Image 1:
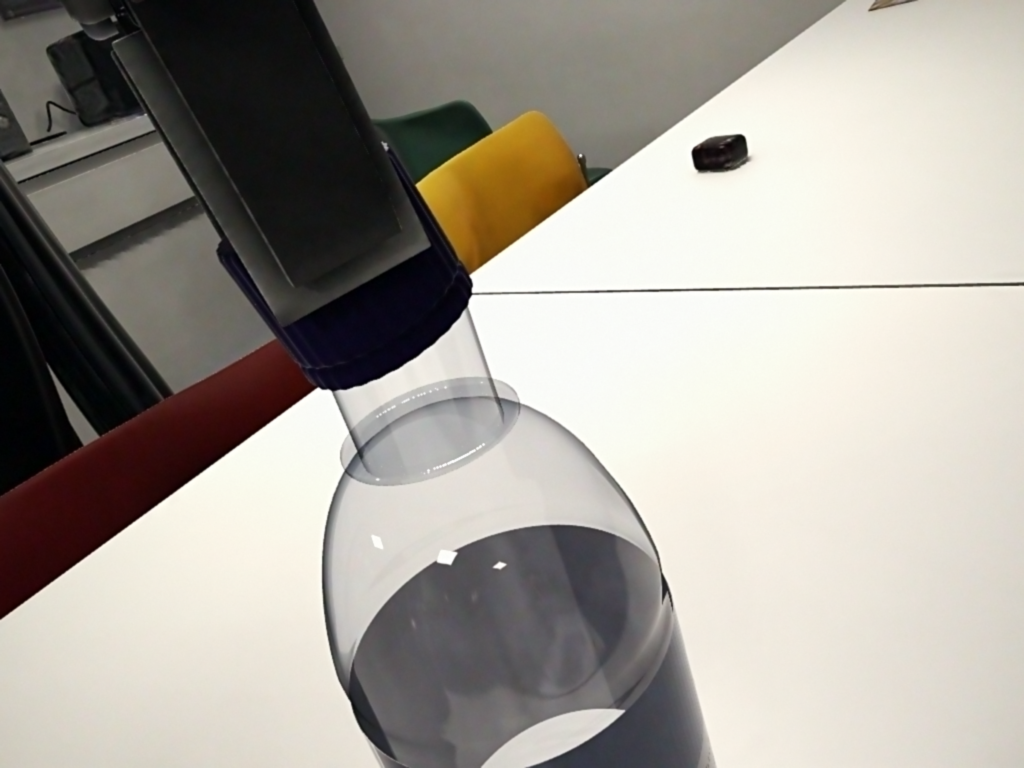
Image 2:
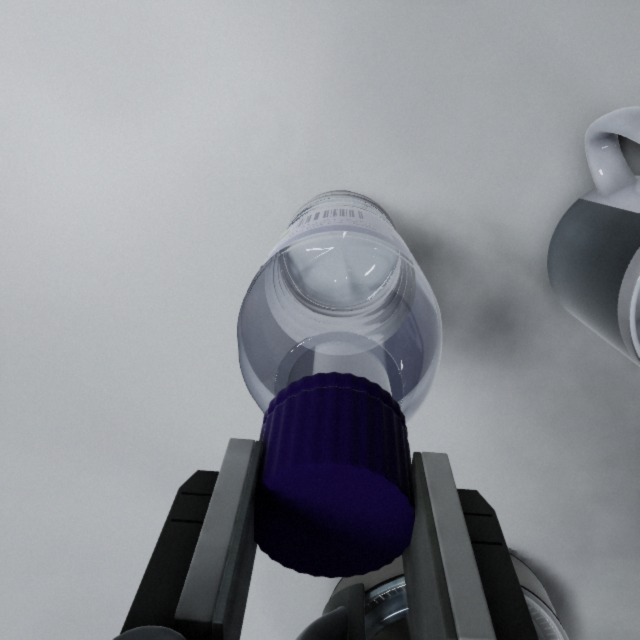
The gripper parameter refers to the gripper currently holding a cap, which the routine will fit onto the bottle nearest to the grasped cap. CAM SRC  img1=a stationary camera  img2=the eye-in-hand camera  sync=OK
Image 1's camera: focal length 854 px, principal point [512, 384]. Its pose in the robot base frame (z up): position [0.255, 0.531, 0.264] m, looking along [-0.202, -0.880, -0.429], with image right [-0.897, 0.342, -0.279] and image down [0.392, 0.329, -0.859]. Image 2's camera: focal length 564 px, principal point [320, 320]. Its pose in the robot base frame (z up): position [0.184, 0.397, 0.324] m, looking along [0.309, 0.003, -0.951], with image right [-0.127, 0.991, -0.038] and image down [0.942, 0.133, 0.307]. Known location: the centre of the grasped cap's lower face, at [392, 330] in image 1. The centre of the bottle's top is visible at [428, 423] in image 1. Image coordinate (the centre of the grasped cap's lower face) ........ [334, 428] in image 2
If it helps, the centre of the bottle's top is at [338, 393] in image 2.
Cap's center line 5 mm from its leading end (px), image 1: [375, 305]
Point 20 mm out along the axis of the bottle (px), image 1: [386, 314]
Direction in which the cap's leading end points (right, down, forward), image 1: [0.46, 0.75, 0.48]
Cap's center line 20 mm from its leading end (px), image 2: [331, 503]
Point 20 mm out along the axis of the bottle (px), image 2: [337, 435]
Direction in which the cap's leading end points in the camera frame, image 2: [0.04, -0.51, 0.86]
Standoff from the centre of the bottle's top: 17.1 mm
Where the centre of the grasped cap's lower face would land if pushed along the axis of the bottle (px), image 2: [335, 393]
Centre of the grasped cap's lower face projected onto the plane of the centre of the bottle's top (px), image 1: [427, 421]
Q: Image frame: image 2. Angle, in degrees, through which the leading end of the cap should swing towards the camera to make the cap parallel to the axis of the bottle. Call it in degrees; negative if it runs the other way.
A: -12.6
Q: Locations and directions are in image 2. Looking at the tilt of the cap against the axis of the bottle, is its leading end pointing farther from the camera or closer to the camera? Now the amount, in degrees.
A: Closer, 12.6 deg
